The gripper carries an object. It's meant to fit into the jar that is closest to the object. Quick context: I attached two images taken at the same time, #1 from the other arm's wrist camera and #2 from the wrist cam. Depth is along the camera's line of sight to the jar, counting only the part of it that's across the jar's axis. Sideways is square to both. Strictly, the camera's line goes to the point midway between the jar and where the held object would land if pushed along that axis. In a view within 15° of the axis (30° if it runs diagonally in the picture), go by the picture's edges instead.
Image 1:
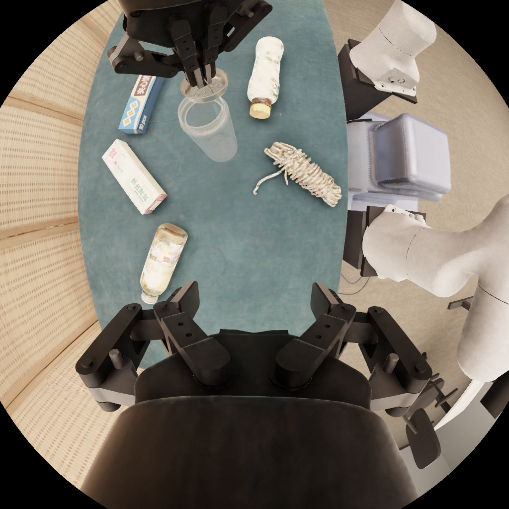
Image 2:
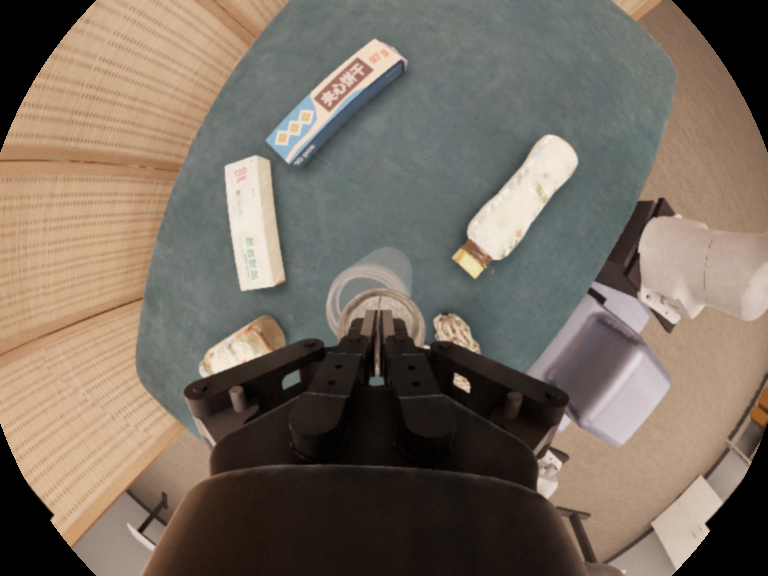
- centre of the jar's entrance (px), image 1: (199, 107)
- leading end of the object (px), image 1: (206, 90)
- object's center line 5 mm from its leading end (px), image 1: (205, 87)
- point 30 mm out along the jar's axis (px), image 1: (193, 96)
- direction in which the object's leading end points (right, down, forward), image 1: [-0.02, -0.05, 1.00]
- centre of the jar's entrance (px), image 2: (363, 313)
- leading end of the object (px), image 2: (381, 327)
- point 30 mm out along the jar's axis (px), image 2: (355, 328)
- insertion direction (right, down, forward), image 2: [0.10, -0.22, 0.97]
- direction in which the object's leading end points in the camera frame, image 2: [-0.01, -0.07, 1.00]
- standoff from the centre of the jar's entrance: 27 mm
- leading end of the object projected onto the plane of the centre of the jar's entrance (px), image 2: (385, 314)
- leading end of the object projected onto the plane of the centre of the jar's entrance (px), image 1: (210, 100)
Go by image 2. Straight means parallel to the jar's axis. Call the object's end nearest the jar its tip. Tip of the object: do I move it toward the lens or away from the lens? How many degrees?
Toward the lens, 11°
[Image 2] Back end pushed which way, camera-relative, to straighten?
Away from the camera.
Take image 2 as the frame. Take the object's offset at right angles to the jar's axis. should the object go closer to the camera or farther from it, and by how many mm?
farther from the camera, 6 mm
